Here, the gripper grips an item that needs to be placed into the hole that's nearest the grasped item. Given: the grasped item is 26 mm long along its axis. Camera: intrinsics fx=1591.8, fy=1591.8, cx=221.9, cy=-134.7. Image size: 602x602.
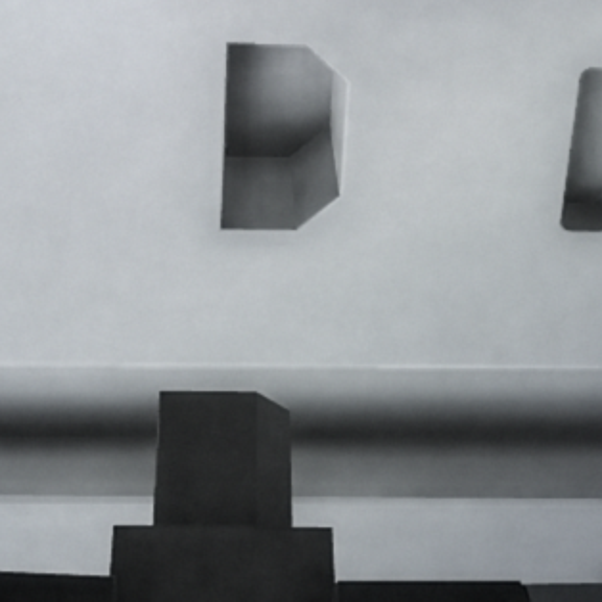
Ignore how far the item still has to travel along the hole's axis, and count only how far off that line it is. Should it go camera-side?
Yes.
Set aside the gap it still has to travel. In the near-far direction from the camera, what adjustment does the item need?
Move it nearer the camera.
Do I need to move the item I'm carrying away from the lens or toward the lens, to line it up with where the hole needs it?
I need to move it toward the lens.
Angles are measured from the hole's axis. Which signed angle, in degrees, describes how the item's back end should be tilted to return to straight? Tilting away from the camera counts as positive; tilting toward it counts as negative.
-13°
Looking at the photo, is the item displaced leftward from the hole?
Yes
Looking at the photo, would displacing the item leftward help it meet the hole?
No
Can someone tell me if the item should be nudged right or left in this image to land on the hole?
It should be nudged right.
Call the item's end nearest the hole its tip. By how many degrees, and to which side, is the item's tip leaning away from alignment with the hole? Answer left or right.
2 degrees, right
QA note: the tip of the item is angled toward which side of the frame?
Right
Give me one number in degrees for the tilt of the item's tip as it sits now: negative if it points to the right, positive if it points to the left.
-2°
